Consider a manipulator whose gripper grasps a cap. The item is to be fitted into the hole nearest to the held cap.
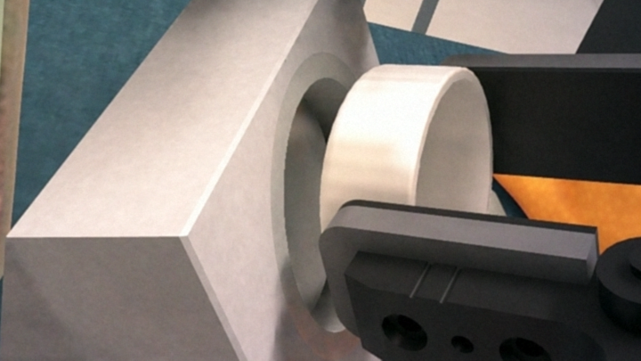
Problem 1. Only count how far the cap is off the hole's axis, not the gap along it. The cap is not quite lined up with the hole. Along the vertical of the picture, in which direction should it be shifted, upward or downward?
Downward

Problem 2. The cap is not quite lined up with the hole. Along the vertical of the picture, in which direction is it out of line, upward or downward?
Upward

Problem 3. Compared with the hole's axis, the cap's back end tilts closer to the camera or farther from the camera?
closer

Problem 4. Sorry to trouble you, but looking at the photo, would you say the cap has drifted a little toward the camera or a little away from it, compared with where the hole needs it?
away

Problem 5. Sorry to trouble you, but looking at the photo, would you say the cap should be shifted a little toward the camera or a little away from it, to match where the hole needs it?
toward

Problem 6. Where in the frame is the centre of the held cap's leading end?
(370, 178)

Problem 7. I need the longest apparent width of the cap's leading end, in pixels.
231

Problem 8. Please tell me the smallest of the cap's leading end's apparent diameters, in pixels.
95

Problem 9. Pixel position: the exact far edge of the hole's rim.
(378, 199)

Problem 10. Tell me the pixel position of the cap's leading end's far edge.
(412, 179)

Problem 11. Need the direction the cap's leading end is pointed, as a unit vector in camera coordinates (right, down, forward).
[-0.83, -0.08, 0.55]

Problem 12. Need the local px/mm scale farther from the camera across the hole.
2.1

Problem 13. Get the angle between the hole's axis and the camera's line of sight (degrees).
69

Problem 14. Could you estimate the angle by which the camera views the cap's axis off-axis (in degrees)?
66

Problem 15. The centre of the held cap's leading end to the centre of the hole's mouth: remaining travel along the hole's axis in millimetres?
5.9 mm

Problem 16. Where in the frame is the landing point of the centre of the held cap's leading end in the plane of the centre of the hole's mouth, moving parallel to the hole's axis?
(338, 179)
